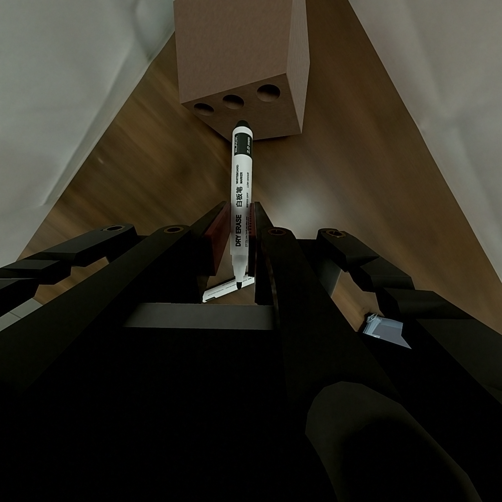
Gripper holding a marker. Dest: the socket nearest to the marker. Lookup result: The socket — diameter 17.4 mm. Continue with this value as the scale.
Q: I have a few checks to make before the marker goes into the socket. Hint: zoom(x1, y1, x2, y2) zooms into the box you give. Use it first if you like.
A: zoom(190, 80, 320, 210)
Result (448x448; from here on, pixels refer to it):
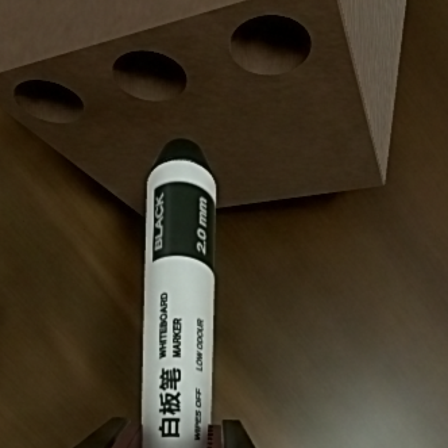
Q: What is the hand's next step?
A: Tilt the marker's back end 16° further from the camera, pivoting on its leading end. Move the marker 8.1 mm to the left. Then guide it straight in.
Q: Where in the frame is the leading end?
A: [182, 155]
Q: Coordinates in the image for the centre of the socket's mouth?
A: [149, 77]
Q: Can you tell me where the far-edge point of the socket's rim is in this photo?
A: [150, 100]
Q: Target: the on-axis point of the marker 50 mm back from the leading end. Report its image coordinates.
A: [177, 361]
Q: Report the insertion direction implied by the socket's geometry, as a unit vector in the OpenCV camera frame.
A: [0.05, -0.96, -0.27]
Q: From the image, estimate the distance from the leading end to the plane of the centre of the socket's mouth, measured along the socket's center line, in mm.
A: 14.8 mm
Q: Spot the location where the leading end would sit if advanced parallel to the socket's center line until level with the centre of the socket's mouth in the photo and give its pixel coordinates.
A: [184, 80]
